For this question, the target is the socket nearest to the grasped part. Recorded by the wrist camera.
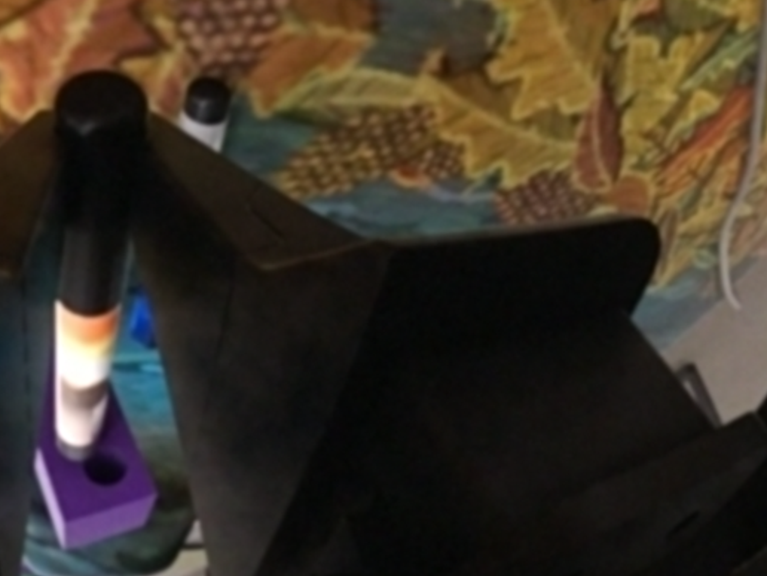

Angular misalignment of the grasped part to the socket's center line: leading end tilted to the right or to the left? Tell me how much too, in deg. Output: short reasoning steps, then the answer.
Leading end at (77, 443)
50 mm back along its center line: (83, 370)
If it were straight, that would be at (81, 366)
The difference has a component of 2.1 px to the right
At about 4.34 px/mm, that's 2.1 / 4.34 = 0.5 mm
Its rear end leans asin(0.5 / 50) = 1° that way, so its leading end points to the left
Answer: left, 1°
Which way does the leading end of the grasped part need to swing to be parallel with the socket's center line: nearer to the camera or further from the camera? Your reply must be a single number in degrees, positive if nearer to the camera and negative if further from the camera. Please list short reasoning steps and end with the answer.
If it were straight, the grasped part would be seen about 21° from end-on
It's seen about 20° from end-on
Its rear end leans 21 - 20 = 1° nearer to the camera, so its leading end points further from the camera
Answer: 1
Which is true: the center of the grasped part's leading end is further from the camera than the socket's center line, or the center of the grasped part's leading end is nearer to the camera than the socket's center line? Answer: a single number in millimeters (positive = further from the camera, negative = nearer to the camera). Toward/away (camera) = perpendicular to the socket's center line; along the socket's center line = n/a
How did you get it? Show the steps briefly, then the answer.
Leading end at (77, 443), socket at (105, 465)
Gap along the axis ≈ 1.9 mm
Pushed straight in, it lands at (77, 446)
Its miss has a component of 16.3 px further from the camera
Scale that way ≈ 3.08 px/mm
Offset = 16.3 / 3.08 = 5.3 mm
Answer: 5.3
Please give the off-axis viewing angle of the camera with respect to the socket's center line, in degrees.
20°
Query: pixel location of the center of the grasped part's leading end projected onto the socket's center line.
(106, 462)
